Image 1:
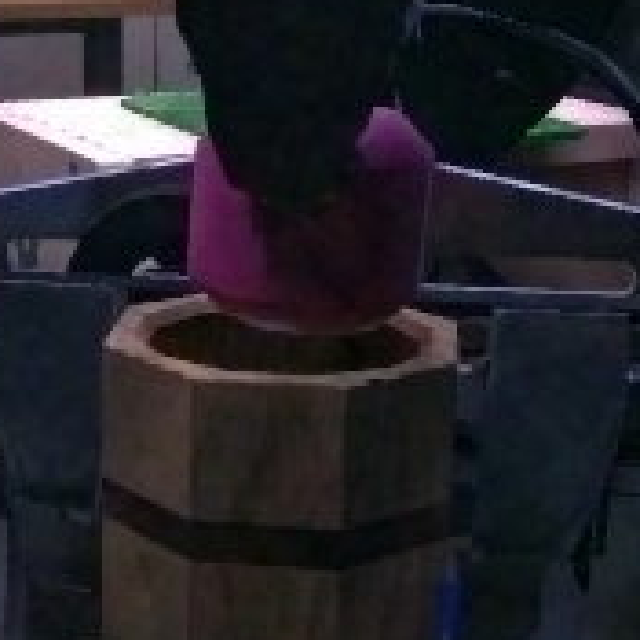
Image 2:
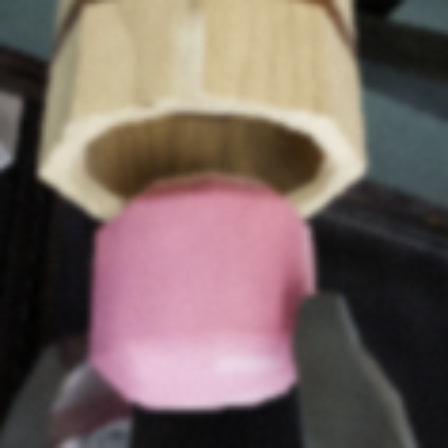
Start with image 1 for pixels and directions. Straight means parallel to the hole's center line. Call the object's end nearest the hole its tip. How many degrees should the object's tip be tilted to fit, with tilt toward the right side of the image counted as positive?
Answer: 3.8°

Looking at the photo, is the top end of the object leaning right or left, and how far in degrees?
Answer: Right, 3.8°

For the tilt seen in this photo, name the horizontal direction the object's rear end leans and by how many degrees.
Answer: Right, 3.8°

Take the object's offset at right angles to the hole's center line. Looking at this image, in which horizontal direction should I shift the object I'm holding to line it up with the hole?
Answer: To the left.

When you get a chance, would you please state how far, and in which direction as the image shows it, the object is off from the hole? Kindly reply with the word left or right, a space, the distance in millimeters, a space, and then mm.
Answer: right 1.9 mm
